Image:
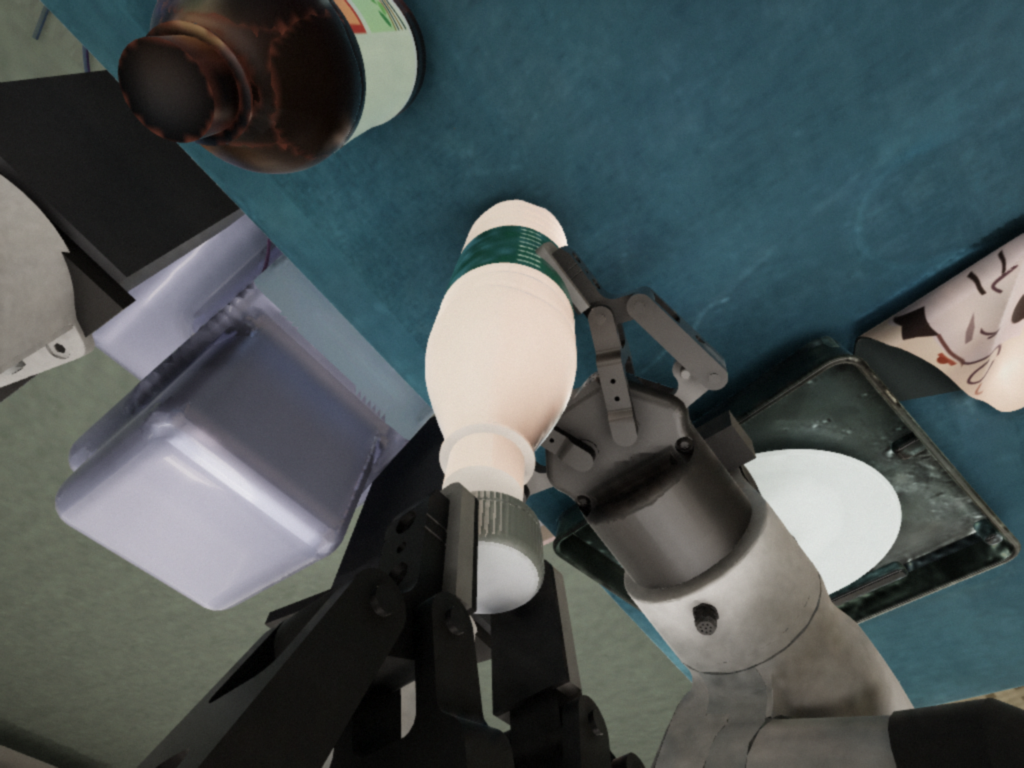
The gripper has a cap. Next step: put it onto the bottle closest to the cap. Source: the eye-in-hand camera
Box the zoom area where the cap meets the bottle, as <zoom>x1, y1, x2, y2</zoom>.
<zoom>360, 400, 560, 600</zoom>
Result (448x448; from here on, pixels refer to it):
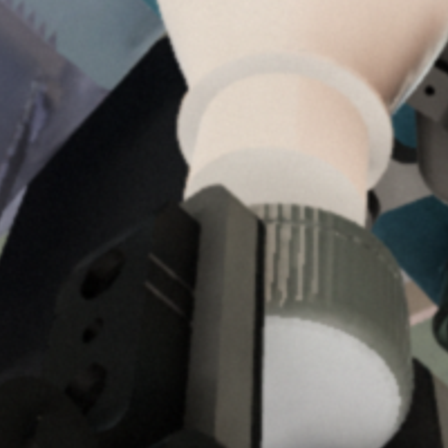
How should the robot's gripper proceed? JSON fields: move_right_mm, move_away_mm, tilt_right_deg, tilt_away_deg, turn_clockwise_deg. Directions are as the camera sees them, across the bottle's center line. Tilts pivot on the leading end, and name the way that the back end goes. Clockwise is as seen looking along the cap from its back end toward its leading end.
{"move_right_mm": -2.4, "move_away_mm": -1.6, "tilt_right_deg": -3, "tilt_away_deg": 1, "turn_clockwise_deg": 0}
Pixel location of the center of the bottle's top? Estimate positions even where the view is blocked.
(273, 215)
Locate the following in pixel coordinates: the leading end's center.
(281, 291)
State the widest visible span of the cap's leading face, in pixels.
248 px
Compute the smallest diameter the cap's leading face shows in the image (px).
172 px
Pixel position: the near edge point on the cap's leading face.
(294, 201)
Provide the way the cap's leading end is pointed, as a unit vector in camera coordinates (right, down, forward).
[0.01, -0.54, 0.84]
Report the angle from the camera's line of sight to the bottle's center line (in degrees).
46°
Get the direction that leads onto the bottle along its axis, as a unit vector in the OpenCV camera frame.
[0.06, -0.56, 0.83]
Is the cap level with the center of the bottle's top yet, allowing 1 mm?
no
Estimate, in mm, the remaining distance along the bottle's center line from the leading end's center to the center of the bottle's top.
11.6 mm
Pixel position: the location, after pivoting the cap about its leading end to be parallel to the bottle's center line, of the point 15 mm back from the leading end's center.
(268, 389)
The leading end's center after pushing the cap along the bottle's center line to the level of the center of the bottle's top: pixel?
(290, 226)
